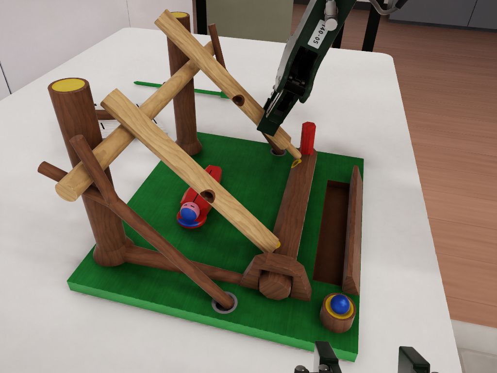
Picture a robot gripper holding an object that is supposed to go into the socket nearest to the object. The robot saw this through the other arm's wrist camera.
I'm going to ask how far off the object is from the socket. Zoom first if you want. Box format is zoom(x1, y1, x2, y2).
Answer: zoom(250, 110, 350, 210)
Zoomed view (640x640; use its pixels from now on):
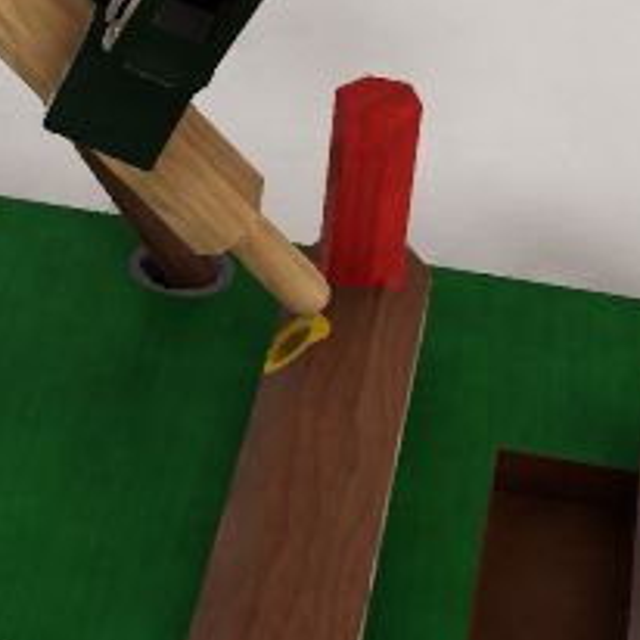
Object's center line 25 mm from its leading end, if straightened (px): (217, 198)
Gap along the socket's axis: 2.0 mm
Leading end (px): (316, 303)
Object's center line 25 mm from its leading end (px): (220, 205)
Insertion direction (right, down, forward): [0.69, 0.66, 0.29]
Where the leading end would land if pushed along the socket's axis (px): (324, 312)
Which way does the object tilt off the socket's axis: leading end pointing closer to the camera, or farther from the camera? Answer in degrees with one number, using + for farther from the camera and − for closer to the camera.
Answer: +8.3
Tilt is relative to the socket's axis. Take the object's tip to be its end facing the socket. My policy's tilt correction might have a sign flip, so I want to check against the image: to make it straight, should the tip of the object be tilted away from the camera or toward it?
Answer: The tip should be tilted toward the camera.
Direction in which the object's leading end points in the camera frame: [0.68, 0.60, 0.42]
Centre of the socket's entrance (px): (290, 342)
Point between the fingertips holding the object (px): (108, 93)
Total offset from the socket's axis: 7.5 mm
